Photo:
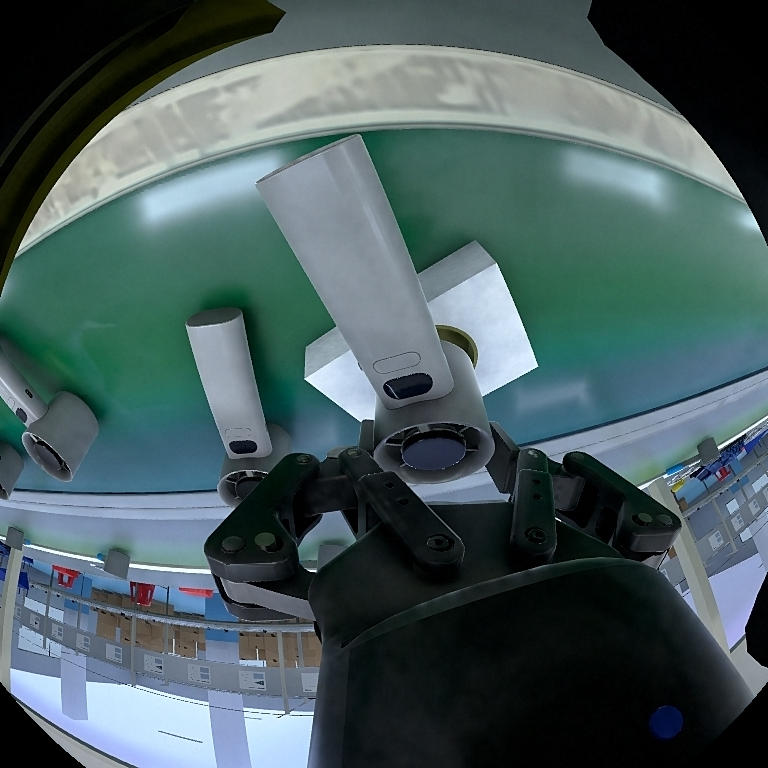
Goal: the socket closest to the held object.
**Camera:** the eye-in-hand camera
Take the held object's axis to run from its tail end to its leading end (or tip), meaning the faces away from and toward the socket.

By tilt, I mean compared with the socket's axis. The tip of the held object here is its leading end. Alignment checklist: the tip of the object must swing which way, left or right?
left

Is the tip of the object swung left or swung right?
It's swung right.

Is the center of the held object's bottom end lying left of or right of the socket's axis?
Left

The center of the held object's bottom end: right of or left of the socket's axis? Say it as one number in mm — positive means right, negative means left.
-3

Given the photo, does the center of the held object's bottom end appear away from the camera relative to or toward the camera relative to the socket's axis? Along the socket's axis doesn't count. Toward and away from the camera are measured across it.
Toward

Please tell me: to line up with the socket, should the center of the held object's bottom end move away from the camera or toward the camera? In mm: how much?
Away, 3 mm
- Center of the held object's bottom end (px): [425, 375]
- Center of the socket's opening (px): [428, 367]
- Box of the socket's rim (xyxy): [380, 328, 474, 399]
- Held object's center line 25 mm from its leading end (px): [429, 409]
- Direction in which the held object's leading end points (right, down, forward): [0.00, -0.73, 0.68]
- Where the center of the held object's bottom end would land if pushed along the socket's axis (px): [422, 365]
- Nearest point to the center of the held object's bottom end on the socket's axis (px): [431, 377]
